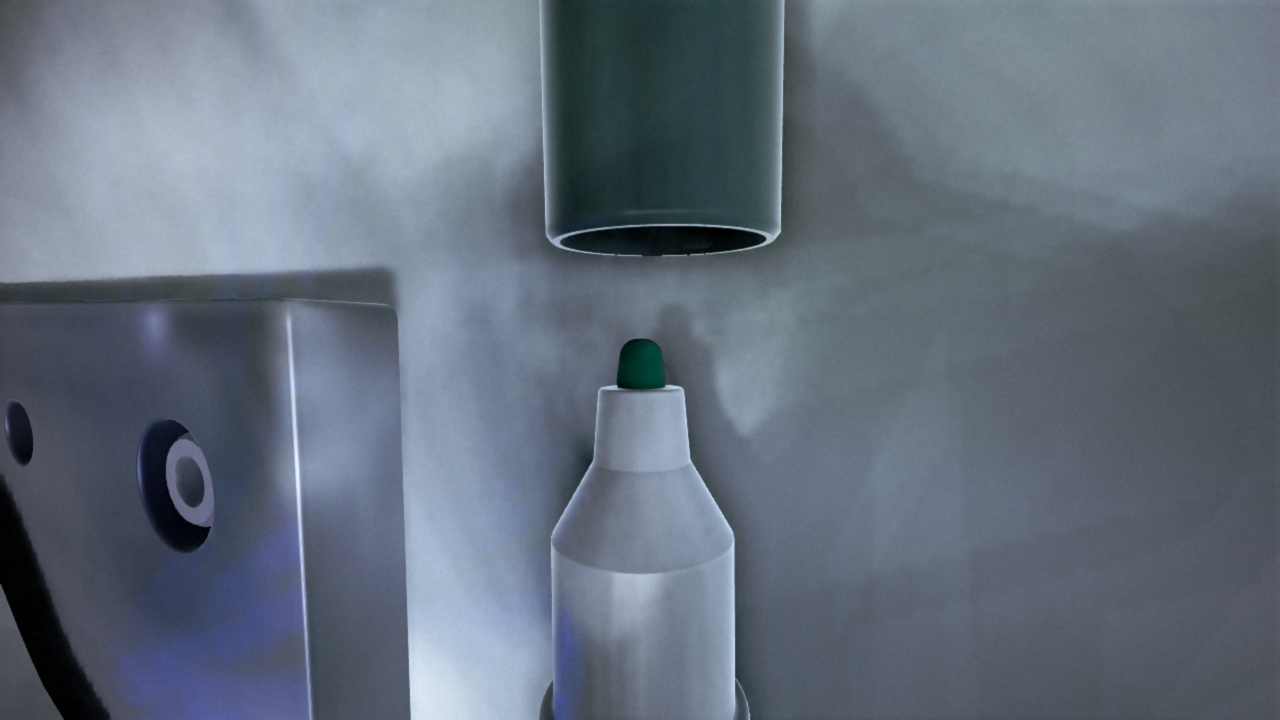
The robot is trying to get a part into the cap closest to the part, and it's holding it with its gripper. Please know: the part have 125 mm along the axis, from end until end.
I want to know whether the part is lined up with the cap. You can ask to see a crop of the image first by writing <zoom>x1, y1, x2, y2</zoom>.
<zoom>360, 160, 910, 710</zoom>
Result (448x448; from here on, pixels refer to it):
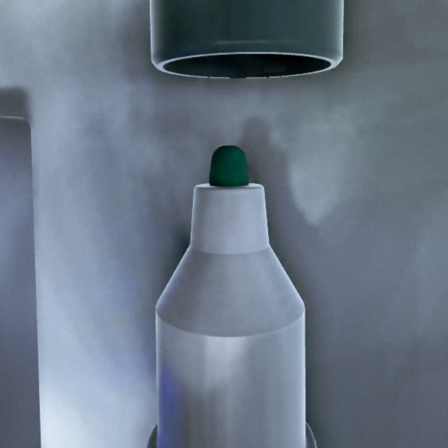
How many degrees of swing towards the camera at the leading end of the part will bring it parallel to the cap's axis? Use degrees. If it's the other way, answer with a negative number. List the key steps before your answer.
Leading end at (228, 145)
20 mm back along its center line: (230, 340)
If it were straight, that would be at (230, 333)
The difference has a component of 7.6 px closer to the camera
At about 5.17 px/mm, that's 7.6 / 5.17 = 1.5 mm
Its tail end leans asin(1.5 / 20) = 4° that way, so its leading end points farther from the camera
Final answer: 4
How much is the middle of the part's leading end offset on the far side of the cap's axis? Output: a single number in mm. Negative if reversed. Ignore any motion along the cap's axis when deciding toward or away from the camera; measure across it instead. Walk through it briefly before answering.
Leading end at (228, 145), cap at (246, 68)
Gap along the axis ≈ 7.3 mm
Pushed straight in, it lands at (228, 72)
Its miss has a component of 4.1 px farther from the camera
Scale that way ≈ 1.43 px/mm
Offset = 4.1 / 1.43 = 2.9 mm
Final answer: 2.9
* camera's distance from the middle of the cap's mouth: 3.7 cm
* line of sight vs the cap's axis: 82 deg
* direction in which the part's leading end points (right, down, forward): [-0.01, -1.00, -0.02]
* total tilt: 4 deg
